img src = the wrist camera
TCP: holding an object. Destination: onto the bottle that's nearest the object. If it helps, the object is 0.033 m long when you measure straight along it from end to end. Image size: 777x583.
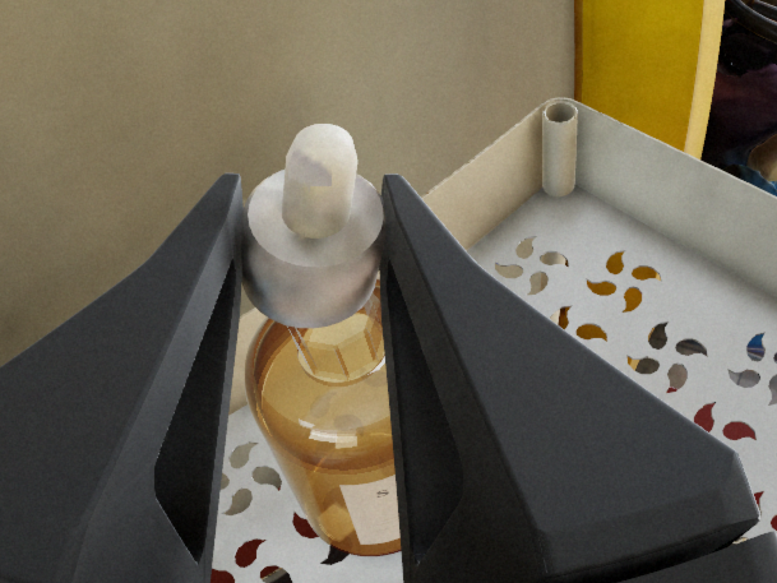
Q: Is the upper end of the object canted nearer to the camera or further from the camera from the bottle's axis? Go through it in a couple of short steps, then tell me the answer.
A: Lower end at (309,270)
30 mm back along its center line: (308,157)
If it were straight, that would be at (266,148)
The difference has a component of 17.8 px nearer to the camera
At about 4.21 px/mm, that's 17.8 / 4.21 = 4.2 mm
Its upper end leans asin(4.2 / 30) = 8° that way, so its lower end points further from the camera
Answer: Nearer
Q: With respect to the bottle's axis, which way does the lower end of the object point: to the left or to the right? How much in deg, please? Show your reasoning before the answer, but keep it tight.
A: Lower end at (309,270)
30 mm back along its center line: (308,157)
If it were straight, that would be at (266,148)
The difference has a component of 36.8 px to the right
At about 6.72 px/mm, that's 36.8 / 6.72 = 5.5 mm
Its upper end leans asin(5.5 / 30) = 11° that way, so its lower end points to the left
Answer: Left, 11 degrees
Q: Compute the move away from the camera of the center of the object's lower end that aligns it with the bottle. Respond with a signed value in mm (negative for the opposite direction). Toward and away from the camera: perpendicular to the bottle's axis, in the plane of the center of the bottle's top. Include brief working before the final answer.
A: Lower end at (309,270), bottle at (331,310)
Gap along the axis ≈ 19.3 mm
Pushed straight on, it lands at (329,326)
Its miss has a component of 14.6 px nearer to the camera
Scale that way ≈ 3.87 px/mm
Offset = 14.6 / 3.87 = 3.8 mm
Answer: 3.8
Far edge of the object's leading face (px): (293,219)
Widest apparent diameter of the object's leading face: 136 px
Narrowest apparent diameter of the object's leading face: 109 px
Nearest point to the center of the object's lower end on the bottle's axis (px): (311,253)
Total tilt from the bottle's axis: 13 degrees
